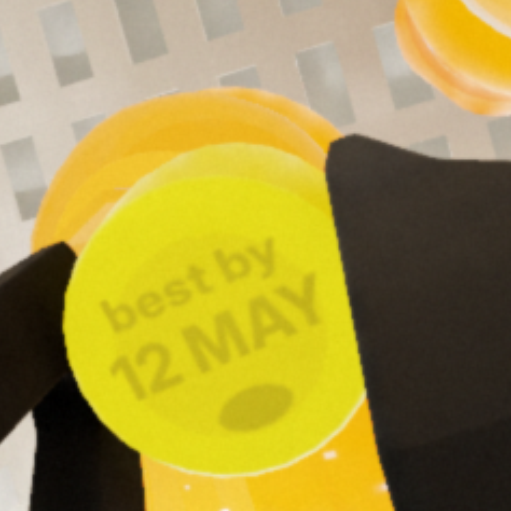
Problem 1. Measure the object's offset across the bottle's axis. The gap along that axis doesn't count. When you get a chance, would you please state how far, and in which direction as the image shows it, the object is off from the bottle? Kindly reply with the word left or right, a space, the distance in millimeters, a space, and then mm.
right 12.6 mm
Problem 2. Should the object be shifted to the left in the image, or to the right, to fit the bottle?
It should be shifted to the left.
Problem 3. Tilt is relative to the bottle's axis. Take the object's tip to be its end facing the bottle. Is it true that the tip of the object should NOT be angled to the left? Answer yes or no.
yes
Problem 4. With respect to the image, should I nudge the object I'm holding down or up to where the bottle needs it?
down
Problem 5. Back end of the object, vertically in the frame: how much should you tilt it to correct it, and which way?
10°, up
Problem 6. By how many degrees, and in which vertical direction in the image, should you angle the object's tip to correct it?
10° down
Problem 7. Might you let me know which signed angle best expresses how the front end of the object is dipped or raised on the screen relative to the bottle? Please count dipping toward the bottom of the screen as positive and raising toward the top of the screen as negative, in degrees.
-10°
